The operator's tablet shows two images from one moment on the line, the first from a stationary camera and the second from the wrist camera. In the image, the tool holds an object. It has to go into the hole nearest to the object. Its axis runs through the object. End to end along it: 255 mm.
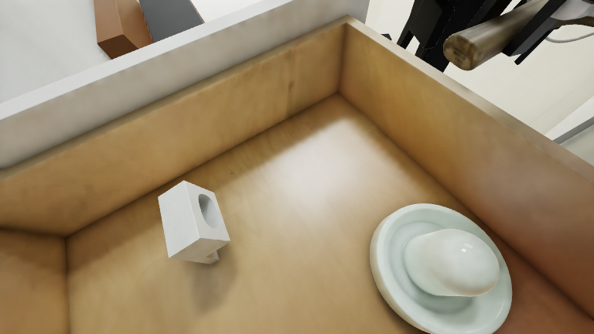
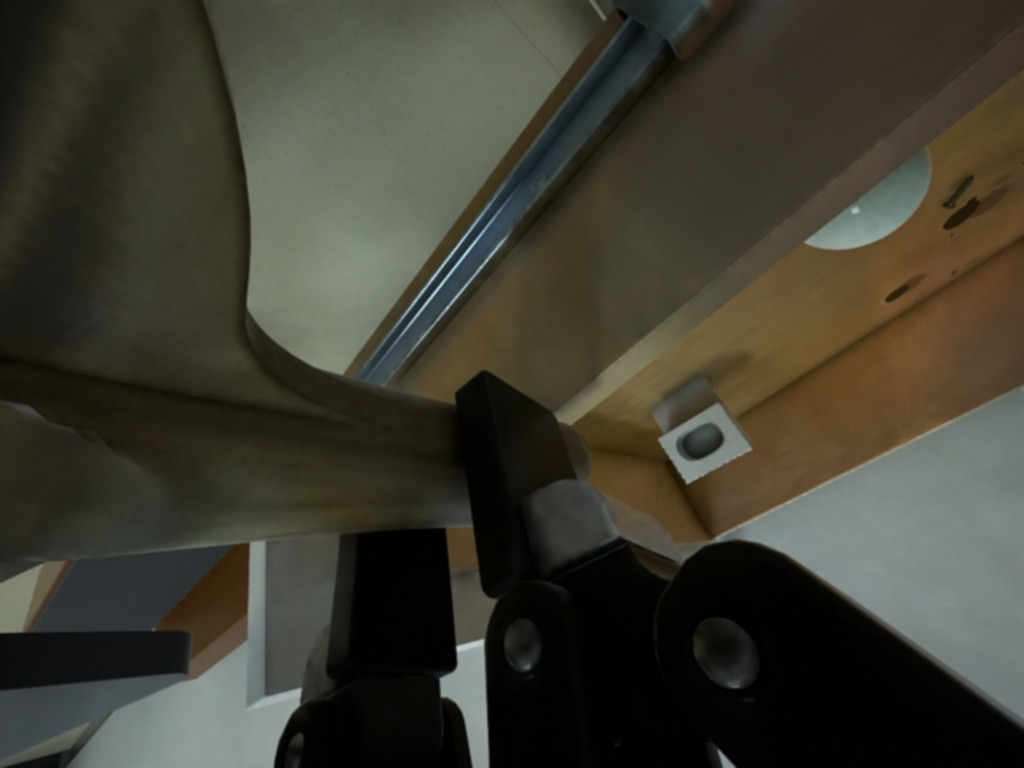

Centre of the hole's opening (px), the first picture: (209, 210)
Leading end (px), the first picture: (458, 53)
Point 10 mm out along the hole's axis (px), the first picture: (219, 204)
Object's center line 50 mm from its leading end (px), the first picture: (515, 26)
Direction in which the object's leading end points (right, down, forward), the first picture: [-0.90, 0.43, -0.02]
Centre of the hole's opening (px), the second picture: (699, 441)
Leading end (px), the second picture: (537, 474)
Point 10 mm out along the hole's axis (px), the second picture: (696, 442)
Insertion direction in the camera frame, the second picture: [0.56, 0.08, 0.83]
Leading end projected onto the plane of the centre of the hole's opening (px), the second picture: (703, 442)
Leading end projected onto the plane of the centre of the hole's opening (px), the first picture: (208, 212)

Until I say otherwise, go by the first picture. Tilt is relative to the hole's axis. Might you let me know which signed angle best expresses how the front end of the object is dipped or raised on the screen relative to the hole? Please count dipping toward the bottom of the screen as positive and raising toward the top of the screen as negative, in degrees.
-7°

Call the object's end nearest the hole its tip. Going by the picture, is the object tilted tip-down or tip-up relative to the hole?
tip-up

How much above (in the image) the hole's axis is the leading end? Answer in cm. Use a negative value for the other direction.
-0.10

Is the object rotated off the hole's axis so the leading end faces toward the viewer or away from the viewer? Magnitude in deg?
Toward, 3°

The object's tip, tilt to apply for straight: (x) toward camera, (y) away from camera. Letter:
y

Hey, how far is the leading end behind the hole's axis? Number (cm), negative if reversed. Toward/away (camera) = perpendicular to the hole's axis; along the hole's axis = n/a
-0.29

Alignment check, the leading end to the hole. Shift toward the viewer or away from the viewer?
Away
